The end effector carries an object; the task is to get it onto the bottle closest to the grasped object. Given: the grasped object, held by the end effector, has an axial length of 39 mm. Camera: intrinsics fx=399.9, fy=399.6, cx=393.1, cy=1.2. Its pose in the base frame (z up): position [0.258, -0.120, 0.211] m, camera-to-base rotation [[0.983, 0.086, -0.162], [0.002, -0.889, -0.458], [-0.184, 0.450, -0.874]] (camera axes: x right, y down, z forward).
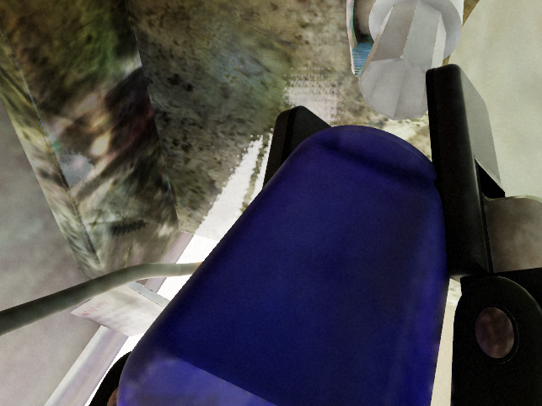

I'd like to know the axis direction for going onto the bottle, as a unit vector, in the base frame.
[0.00, 0.00, -1.00]
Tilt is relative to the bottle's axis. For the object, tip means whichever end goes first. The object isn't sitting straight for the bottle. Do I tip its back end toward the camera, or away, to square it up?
Away
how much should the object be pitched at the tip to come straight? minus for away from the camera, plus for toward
+13°
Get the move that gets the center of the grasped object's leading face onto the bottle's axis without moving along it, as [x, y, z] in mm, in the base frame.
[-1.4, -6.4, 0.0]
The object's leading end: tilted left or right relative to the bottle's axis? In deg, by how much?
Right, 7°
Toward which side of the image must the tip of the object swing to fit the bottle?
Left
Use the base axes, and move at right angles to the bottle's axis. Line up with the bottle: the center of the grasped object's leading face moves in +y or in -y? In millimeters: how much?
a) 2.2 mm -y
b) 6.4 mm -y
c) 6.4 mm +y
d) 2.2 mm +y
b
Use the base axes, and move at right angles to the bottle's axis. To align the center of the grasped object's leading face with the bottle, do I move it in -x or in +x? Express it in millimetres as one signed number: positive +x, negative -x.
-1.4
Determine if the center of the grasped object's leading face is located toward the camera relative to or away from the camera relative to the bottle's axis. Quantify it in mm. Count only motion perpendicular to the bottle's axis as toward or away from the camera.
Toward, 6.6 mm
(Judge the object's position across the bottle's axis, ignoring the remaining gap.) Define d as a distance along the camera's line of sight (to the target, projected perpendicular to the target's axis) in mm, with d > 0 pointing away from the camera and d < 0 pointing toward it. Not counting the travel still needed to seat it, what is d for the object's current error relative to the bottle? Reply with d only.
-6.6
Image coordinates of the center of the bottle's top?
[396, 90]
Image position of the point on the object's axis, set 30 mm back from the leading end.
[286, 382]
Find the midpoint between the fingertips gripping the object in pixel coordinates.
[381, 104]
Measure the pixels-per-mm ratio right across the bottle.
3.4
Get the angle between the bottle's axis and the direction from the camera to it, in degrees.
41°
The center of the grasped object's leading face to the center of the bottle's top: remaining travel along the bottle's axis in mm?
42.4 mm
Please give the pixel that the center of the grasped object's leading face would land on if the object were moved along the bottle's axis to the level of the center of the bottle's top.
[401, 73]
